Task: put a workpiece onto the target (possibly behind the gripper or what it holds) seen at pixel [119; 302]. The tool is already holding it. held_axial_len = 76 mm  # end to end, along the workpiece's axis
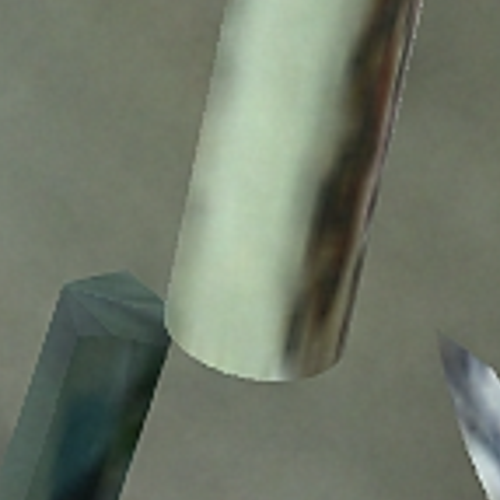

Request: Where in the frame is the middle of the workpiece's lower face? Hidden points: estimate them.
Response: (254, 329)
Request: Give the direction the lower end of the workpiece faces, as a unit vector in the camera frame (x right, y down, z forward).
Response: [-0.18, 0.84, 0.51]
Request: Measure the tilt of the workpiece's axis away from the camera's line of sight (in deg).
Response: 58.2°
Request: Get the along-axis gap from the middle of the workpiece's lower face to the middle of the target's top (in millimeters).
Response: 2.5 mm
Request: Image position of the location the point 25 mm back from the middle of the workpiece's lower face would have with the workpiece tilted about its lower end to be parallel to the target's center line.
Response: (351, 20)
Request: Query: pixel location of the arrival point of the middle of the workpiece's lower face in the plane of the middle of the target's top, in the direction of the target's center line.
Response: (245, 359)
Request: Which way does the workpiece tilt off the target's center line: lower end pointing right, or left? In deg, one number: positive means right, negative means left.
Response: 4.6
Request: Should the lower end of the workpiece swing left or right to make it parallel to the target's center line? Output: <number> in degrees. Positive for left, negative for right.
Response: 4.6
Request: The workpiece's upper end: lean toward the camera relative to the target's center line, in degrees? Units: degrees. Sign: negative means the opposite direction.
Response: -1.2
